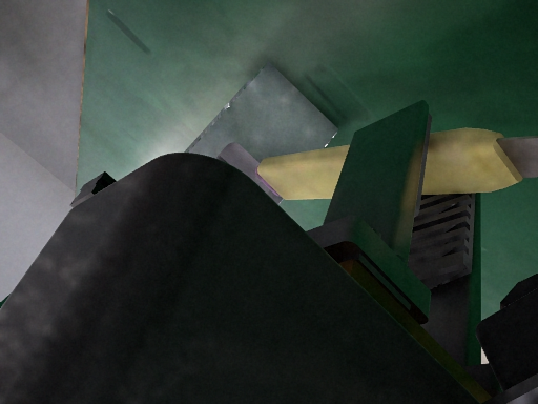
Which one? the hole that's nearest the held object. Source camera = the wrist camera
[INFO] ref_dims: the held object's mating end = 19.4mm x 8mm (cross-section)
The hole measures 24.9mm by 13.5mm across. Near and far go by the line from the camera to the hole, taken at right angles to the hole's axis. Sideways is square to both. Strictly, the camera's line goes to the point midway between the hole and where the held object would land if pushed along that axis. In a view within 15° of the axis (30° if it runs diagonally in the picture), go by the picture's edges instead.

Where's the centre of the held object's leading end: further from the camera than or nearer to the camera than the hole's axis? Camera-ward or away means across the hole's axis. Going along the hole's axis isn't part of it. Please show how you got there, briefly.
Leading end at [268, 179], hole at [245, 171]
Gap along the axis ≈ 3.0 mm
Pushed straight in, it lands at [265, 180]
Its miss has a component of 15.8 px further from the camera
Scale that way ≈ 2.36 px/mm
Offset = 15.8 / 2.36 = 6.7 mm
Answer: further

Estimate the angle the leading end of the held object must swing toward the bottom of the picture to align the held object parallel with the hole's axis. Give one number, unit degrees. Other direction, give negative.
9

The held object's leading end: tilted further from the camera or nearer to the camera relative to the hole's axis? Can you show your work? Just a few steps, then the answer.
Leading end at [268, 179]
50 mm back along its center line: [352, 172]
If it were straight, that would be at [317, 161]
The difference has a component of 30.6 px further from the camera
At about 2.81 px/mm, that's 30.6 / 2.81 = 10.9 mm
Its back end leans asin(10.9 / 50) = 13° that way, so its leading end points nearer to the camera
Answer: nearer

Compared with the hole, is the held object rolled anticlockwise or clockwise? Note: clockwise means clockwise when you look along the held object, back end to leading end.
anticlockwise

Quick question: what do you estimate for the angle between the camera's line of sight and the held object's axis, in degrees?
34 deg

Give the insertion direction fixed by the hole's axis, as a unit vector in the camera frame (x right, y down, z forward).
[-0.32, 0.08, 0.95]

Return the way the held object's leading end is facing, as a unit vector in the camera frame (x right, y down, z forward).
[-0.55, 0.02, 0.83]

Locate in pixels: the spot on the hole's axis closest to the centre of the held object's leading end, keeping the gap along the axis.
[247, 170]

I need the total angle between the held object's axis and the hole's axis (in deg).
15 deg
